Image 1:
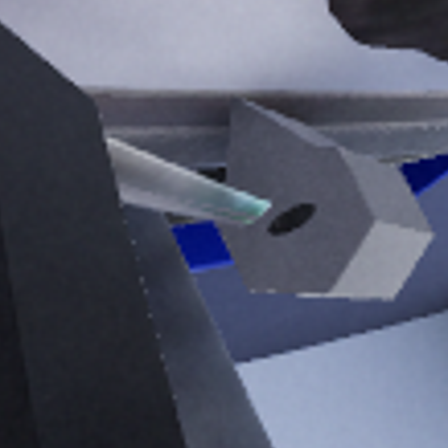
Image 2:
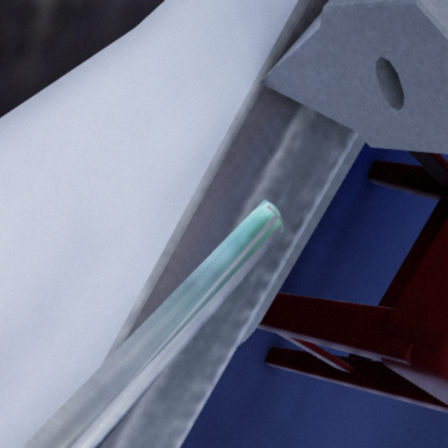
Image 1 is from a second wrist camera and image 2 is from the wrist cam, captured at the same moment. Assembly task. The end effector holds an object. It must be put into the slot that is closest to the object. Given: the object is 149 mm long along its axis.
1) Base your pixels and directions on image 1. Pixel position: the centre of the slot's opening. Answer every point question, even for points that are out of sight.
[291, 219]

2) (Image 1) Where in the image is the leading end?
[253, 214]

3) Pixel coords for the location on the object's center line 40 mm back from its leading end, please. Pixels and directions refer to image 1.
[138, 181]

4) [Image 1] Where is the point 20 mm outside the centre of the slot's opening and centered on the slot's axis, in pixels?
[253, 211]

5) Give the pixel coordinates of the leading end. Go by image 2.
[277, 212]

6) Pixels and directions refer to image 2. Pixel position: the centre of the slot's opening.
[390, 84]

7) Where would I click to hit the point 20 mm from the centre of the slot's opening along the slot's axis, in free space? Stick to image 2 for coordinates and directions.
[311, 173]

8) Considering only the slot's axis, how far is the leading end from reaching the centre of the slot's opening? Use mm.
31.0 mm

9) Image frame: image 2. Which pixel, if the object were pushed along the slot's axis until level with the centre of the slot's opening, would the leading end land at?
[404, 68]

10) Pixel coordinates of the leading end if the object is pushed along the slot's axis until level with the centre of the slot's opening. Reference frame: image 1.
[313, 227]

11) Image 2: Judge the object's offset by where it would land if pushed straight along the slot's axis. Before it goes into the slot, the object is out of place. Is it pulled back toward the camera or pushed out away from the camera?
Pulled back

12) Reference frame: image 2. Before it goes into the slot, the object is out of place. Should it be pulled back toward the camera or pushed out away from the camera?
Pushed out

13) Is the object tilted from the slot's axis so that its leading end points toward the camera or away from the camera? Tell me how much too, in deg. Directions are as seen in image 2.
Toward, 4 degrees

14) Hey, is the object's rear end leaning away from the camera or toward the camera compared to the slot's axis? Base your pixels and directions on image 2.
Away

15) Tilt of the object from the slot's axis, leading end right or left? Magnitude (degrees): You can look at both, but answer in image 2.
Right, 1 degree

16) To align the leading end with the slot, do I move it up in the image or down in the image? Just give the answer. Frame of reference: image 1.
Up
